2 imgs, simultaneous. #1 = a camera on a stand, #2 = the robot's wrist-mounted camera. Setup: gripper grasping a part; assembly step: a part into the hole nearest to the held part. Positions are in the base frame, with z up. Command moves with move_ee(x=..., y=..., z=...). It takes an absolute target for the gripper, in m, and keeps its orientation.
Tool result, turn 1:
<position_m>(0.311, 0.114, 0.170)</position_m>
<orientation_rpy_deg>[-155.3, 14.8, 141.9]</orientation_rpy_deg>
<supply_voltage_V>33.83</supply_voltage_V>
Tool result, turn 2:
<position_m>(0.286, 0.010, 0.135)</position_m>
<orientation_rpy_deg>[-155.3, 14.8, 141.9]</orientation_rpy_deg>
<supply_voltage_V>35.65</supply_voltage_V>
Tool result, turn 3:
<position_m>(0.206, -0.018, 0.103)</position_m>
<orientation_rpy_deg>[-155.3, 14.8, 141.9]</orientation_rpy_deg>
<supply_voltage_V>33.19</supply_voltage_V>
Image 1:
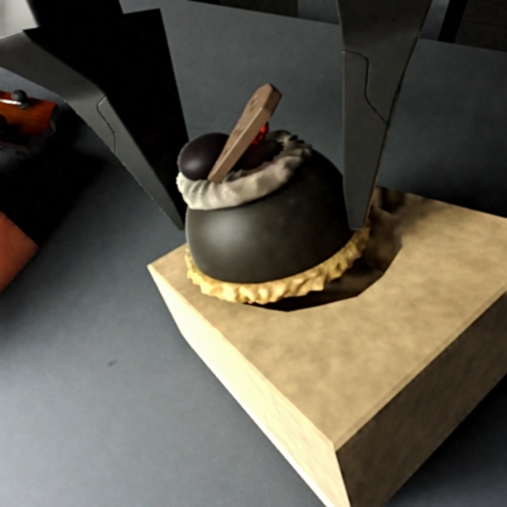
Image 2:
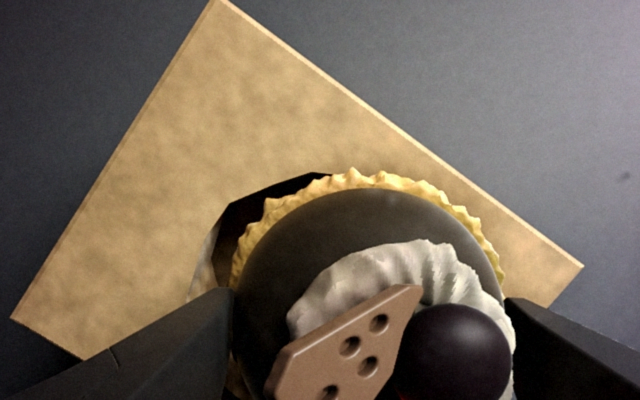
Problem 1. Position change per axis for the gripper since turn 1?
(-0.105, -0.132, -0.067)
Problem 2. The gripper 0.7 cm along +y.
move_ee(x=0.206, y=-0.011, z=0.103)
